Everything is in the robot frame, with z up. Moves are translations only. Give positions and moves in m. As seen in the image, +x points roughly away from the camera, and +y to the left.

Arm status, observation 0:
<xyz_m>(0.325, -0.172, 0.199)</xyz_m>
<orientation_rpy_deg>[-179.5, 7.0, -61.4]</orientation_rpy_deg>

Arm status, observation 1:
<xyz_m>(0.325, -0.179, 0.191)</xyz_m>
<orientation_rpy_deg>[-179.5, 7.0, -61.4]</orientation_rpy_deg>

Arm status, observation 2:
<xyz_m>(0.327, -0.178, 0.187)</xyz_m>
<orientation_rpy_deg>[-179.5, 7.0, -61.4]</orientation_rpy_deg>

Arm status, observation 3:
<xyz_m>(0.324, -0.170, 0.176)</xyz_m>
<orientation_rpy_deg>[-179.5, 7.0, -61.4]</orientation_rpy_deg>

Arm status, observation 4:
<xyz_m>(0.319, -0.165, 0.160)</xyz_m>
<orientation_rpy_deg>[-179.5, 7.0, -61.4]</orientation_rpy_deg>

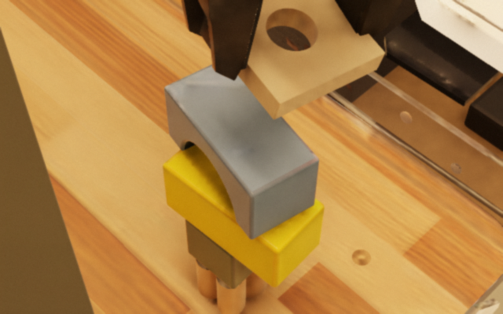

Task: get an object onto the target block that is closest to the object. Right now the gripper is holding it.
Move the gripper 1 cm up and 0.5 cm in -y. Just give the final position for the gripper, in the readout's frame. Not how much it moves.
(0.319, -0.170, 0.170)
